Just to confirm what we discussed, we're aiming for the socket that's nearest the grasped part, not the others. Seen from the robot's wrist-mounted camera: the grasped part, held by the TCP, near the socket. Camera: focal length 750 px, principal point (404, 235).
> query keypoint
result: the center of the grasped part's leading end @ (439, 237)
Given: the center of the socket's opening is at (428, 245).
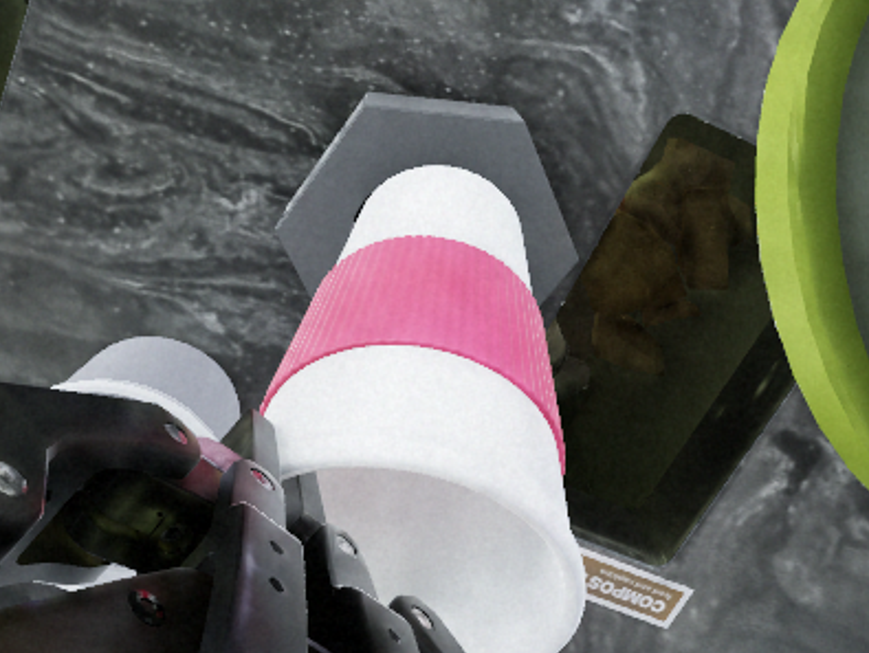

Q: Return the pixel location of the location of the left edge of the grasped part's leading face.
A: (360, 240)
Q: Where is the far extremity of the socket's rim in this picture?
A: (436, 316)
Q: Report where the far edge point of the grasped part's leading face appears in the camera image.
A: (448, 302)
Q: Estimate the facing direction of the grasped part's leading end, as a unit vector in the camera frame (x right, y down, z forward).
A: [0.11, -0.52, 0.85]
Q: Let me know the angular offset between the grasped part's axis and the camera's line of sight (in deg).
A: 32
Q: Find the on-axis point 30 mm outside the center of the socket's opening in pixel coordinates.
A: (430, 268)
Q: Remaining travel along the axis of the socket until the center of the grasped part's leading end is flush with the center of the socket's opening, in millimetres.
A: Unclear at this size: roughly 2 to 37 mm. A closer look would help.
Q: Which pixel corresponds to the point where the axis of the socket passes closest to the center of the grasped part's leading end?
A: (430, 267)
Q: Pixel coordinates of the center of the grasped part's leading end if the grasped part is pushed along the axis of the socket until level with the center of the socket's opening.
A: (436, 217)
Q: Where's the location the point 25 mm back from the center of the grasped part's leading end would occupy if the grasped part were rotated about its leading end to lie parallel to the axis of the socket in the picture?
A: (442, 257)
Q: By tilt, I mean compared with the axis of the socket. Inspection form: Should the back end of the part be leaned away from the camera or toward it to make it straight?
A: The back end should be leaned 12° toward the camera.
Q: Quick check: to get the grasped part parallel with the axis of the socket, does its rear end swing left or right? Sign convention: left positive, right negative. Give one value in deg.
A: -8
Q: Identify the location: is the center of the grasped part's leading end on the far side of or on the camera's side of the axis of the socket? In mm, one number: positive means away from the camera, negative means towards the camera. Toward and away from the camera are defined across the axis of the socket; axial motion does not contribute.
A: -12.9
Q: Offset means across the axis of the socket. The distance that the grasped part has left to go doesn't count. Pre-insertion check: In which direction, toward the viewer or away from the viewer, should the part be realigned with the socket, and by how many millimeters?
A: Away from the viewer, 12.9 mm
